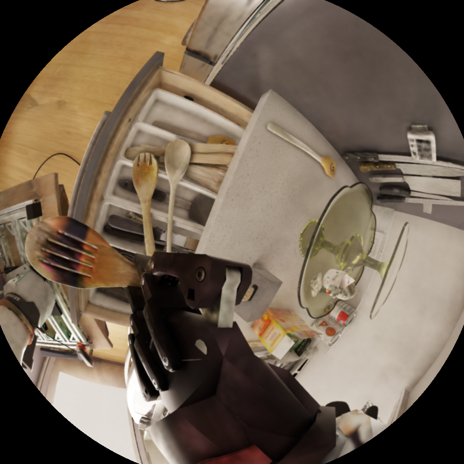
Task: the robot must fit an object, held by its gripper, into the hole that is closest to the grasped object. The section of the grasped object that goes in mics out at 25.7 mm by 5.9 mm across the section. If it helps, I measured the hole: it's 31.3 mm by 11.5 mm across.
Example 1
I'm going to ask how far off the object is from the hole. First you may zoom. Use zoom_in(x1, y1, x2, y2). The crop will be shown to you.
zoom_in(220, 250, 320, 350)
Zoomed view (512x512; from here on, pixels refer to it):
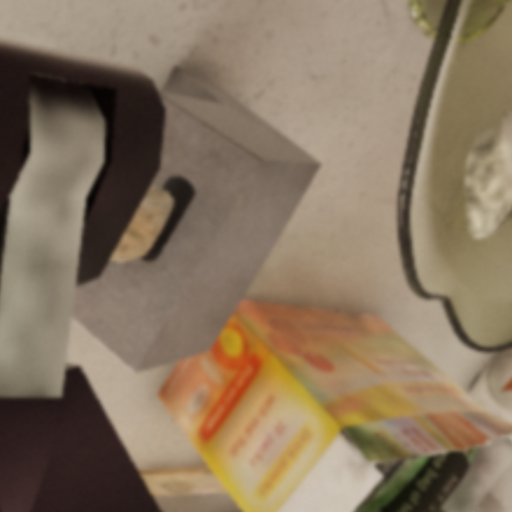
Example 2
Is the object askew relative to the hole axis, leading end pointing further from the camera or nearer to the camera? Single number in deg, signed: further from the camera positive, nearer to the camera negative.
-6
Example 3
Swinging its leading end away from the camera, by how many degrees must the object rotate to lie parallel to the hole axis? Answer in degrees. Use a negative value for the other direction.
6
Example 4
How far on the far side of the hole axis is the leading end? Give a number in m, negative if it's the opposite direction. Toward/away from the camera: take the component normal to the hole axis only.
-0.0075
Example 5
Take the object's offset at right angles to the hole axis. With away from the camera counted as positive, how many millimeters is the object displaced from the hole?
-7.5 mm
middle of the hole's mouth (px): (162, 219)
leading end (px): (159, 226)
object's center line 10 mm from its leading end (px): (138, 224)
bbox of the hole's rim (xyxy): [132, 175, 194, 261]
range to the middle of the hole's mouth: 29.0 cm
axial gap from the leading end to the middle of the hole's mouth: 0.0147 m
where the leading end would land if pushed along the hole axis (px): (182, 225)
